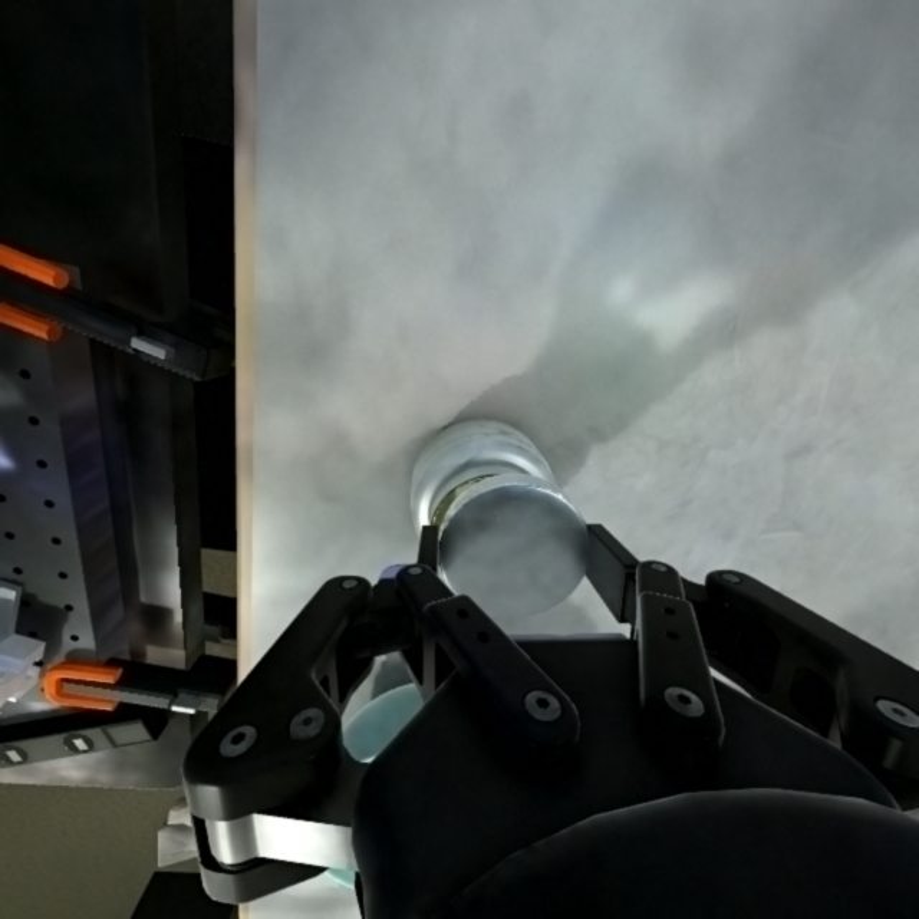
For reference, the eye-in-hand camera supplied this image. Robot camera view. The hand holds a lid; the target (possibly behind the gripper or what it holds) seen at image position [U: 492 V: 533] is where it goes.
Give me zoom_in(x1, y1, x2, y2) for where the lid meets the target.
zoom_in(370, 410, 630, 670)
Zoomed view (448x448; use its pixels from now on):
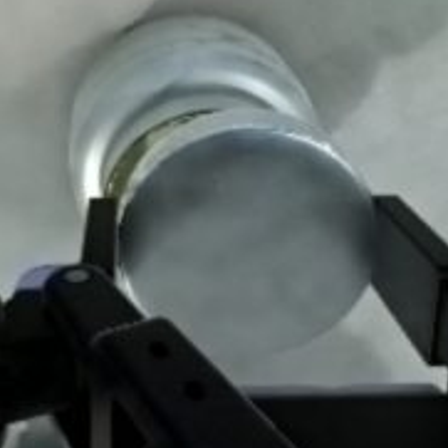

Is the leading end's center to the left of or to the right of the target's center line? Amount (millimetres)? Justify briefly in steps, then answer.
Leading end at x=242, y=224, target at x=210, y=210
Gap along the axis ≈ 9.7 mm
Pushed straight on, it lands at x=235, y=204
Its miss has a component of 25.6 px to the right
Scale that way ≈ 3.68 px/mm
Offset = 25.6 / 3.68 = 7.0 mm
Answer: right, 7.0 mm

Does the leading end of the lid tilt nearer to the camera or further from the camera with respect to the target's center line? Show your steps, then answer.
Leading end at x=242, y=224
10 mm back along its center line: x=248, y=244
If it were straight, that would be at x=249, y=246
The difference has a component of 2.0 px nearer to the camera
At about 3.47 px/mm, that's 2.0 / 3.47 = 0.6 mm
Its back end leans asin(0.6 / 10) = 3° that way, so its leading end points further from the camera
Answer: further
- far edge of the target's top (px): x=237, y=296
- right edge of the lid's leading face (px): x=363, y=189
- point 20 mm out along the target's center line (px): x=222, y=253
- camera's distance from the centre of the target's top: 18.3 cm
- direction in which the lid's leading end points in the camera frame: [-0.02, -0.30, 0.95]
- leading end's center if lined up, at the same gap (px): x=215, y=230
